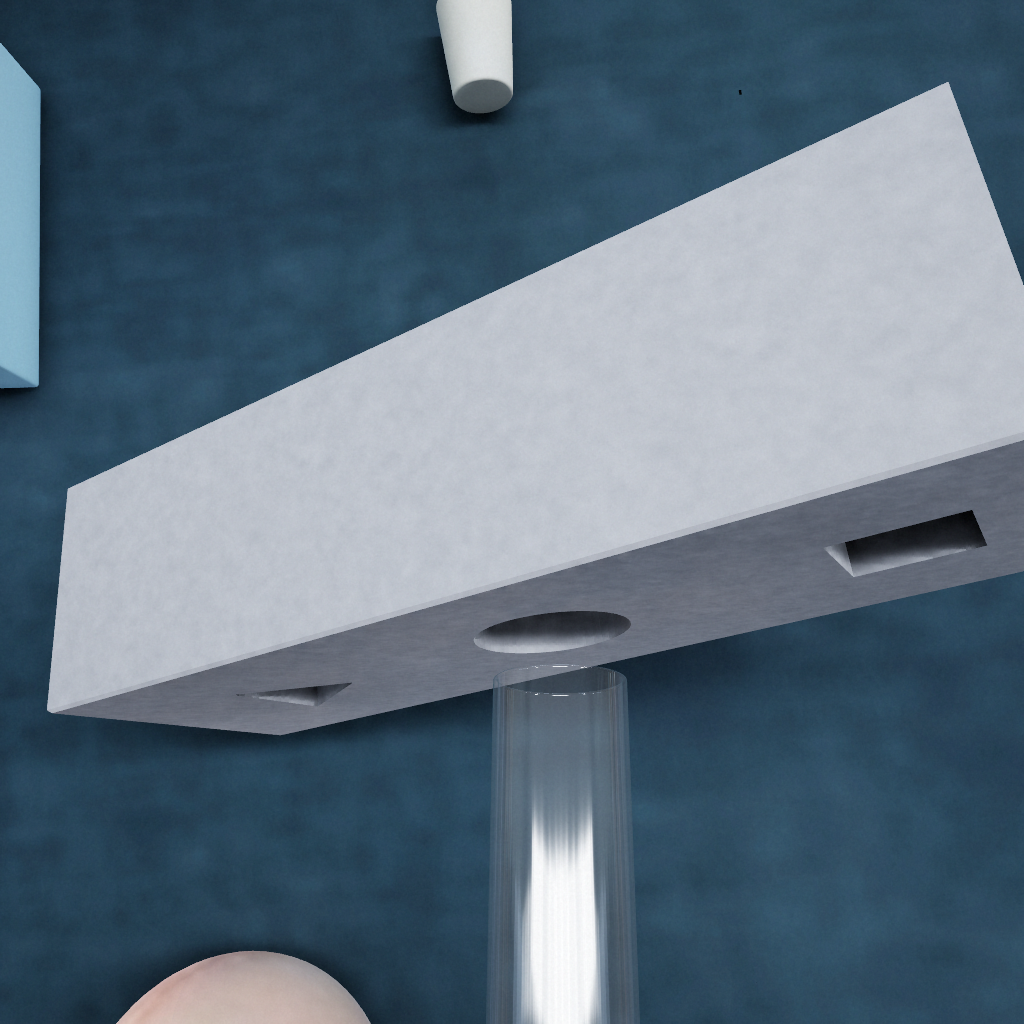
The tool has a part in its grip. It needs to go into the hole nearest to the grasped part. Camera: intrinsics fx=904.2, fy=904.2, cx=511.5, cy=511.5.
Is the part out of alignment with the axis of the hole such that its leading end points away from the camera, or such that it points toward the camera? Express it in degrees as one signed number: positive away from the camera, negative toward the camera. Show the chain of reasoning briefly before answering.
If it were straight, the part would be seen about 79° from end-on
It's seen about 77° from end-on
Its rear end leans 79 - 77 = 2° toward the camera, so its leading end points away from the camera
Answer: 2

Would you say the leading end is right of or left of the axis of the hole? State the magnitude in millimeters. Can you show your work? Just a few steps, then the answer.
Leading end at [559, 679], hole at [552, 633]
Gap along the axis ≈ 7.0 mm
Pushed straight in, it lands at [554, 634]
Its miss has a component of 2.1 px right
Scale that way ≈ 6.58 px/mm
Offset = 2.1 / 6.58 = 0.3 mm
Answer: 0.3 mm right

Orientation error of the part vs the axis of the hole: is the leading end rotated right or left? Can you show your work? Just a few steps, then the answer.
Leading end at [559, 679]
30 mm back along its center line: [561, 897]
If it were straight, that would be at [585, 896]
The difference has a component of 23.5 px left
At about 7.32 px/mm, that's 23.5 / 7.32 = 3.2 mm
Its rear end leans asin(3.2 / 30) = 6° that way, so its leading end points right
Answer: right
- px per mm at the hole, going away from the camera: 1.6
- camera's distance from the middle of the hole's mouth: 13.9 cm
